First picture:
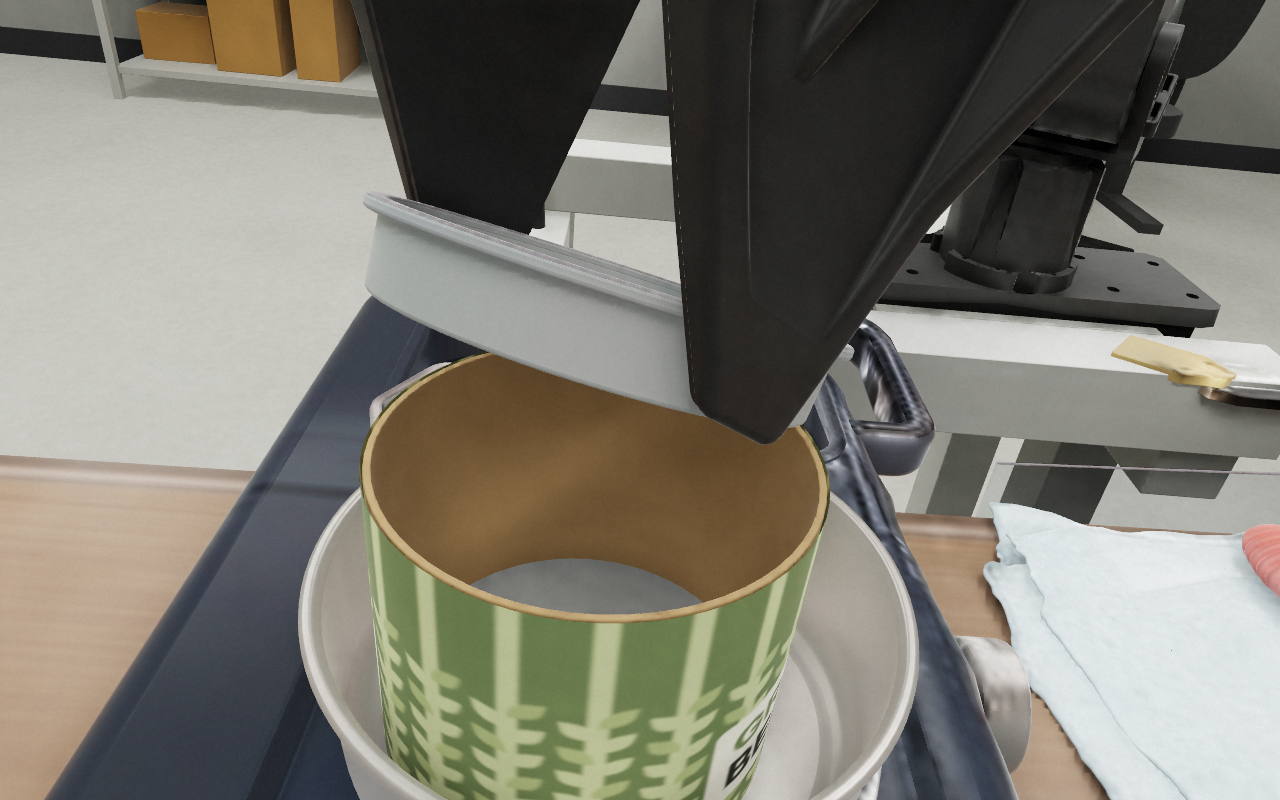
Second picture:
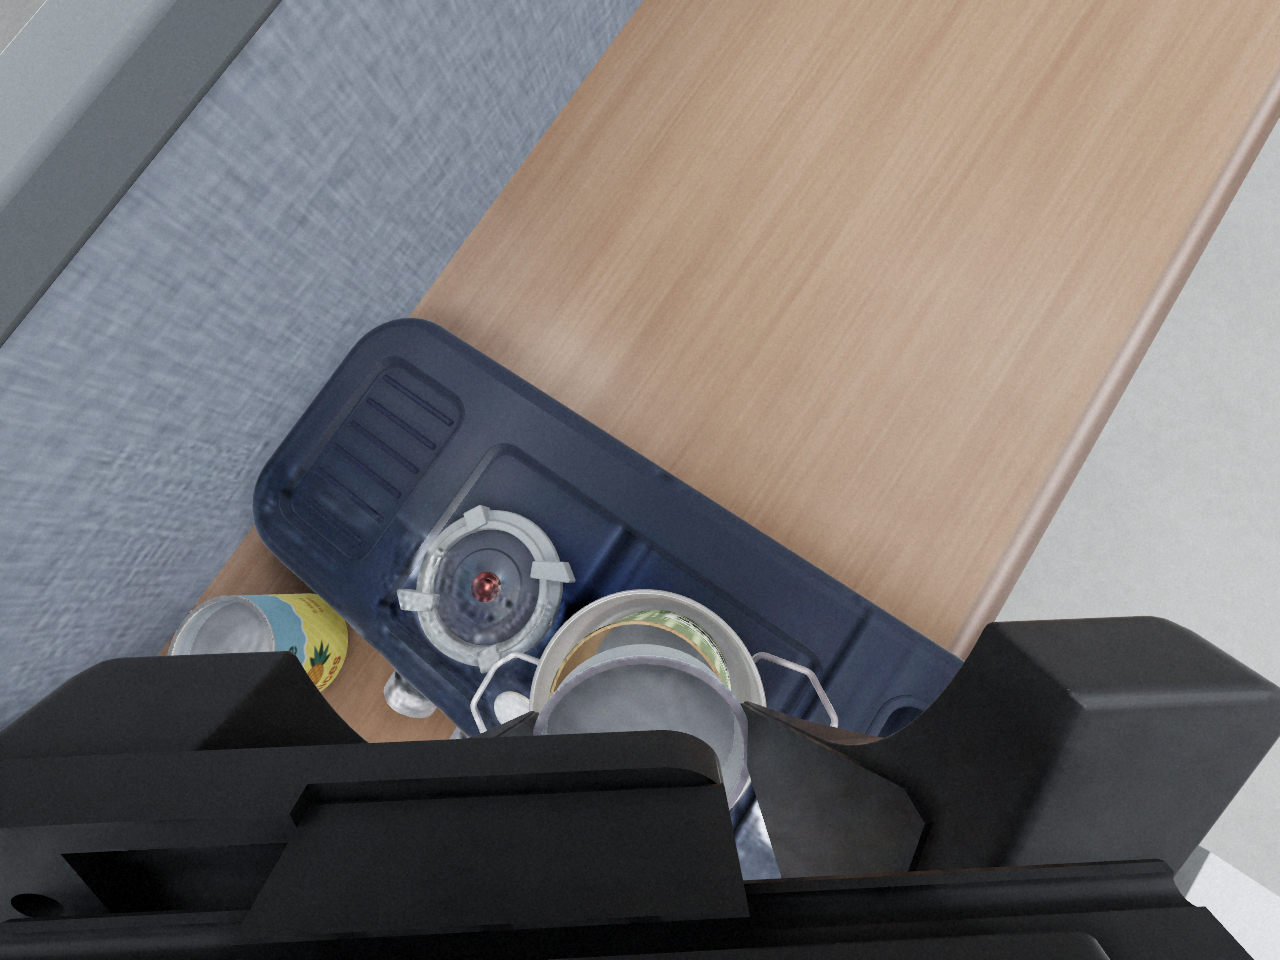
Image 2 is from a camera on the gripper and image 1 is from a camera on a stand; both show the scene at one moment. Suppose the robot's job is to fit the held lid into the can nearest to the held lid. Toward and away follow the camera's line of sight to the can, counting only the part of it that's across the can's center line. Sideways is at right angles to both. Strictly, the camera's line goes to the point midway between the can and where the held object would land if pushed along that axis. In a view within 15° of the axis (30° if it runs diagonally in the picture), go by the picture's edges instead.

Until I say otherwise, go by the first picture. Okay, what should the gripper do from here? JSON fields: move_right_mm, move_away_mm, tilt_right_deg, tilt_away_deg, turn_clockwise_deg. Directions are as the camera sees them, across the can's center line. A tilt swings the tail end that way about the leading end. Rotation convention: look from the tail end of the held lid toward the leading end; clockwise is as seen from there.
{"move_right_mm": 2.2, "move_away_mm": -3.0, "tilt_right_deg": -13, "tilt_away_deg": -22, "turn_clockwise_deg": 0}
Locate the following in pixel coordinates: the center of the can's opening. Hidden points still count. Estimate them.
(599, 451)
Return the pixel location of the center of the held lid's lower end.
(590, 348)
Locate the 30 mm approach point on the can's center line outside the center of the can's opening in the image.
(616, 246)
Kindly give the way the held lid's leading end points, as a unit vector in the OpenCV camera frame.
[-0.31, 0.94, 0.16]
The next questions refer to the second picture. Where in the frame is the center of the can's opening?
(636, 717)
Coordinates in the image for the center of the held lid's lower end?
(641, 730)
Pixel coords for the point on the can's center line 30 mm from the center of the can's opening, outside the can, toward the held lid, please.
(618, 747)
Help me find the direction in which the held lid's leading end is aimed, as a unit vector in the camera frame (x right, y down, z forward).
[-0.03, -0.20, 0.98]
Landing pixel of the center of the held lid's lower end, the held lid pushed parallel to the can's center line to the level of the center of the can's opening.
(647, 717)
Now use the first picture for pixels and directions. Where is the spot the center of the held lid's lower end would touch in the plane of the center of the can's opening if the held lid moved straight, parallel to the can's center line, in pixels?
(584, 437)
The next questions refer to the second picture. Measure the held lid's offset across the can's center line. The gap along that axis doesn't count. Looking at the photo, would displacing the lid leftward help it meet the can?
Yes
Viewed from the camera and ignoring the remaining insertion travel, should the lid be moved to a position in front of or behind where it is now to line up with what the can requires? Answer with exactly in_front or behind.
behind
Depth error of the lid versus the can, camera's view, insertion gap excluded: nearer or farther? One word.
nearer
